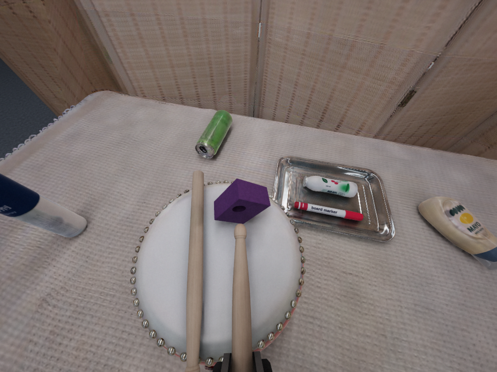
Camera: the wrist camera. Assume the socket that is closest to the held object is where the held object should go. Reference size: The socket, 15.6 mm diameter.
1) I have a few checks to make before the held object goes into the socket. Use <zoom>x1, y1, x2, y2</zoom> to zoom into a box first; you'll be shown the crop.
<zoom>170, 170, 270, 270</zoom>
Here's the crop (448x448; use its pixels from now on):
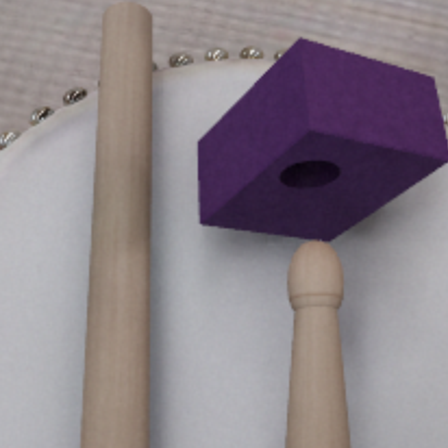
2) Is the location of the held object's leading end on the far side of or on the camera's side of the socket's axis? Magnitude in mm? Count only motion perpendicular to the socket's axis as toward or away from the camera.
2.5 mm to the far side
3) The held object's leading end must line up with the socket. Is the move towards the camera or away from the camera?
towards
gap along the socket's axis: 16.7 mm
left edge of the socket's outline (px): (279, 178)
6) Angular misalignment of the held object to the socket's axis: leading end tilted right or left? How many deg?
5° right
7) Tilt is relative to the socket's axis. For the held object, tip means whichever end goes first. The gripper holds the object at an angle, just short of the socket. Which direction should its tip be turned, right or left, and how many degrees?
Left, 5 degrees
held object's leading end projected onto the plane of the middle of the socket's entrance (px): (308, 179)
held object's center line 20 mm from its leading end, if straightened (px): (323, 323)
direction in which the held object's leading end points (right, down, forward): [-0.04, -0.89, 0.45]
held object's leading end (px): (315, 241)
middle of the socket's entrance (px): (310, 174)
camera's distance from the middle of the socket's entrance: 20.3 cm
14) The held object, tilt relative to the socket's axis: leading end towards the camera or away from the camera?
towards
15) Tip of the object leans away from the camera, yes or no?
No
